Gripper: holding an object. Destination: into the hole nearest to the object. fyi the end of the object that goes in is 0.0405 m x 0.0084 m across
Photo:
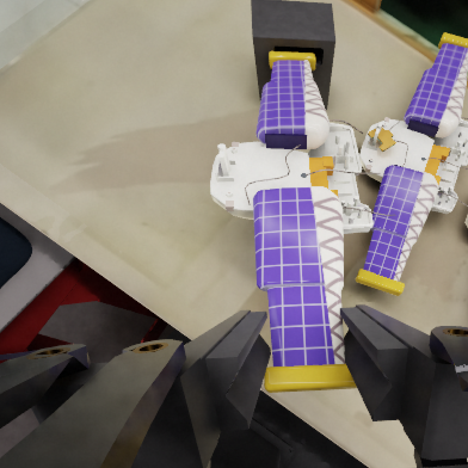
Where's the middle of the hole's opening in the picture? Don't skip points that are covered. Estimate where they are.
[298, 56]
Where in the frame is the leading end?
[292, 58]
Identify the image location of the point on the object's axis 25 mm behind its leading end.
[293, 72]
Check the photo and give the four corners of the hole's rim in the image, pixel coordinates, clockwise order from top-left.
[273, 45], [323, 48], [322, 66], [274, 63]
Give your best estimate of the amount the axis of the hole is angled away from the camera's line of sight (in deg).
31
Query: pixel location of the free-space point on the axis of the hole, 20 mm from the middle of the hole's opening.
[300, 74]
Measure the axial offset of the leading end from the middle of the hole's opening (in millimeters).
1.8
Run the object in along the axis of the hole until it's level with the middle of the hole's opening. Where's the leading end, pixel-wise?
[292, 56]
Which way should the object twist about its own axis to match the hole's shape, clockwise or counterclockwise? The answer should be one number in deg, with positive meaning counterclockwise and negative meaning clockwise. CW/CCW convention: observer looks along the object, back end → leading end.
-1
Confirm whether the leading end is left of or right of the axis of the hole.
left
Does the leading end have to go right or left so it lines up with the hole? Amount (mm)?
5.8 mm right
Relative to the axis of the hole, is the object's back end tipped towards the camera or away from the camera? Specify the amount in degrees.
13 degrees towards
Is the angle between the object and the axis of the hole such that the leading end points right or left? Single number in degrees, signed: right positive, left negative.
0
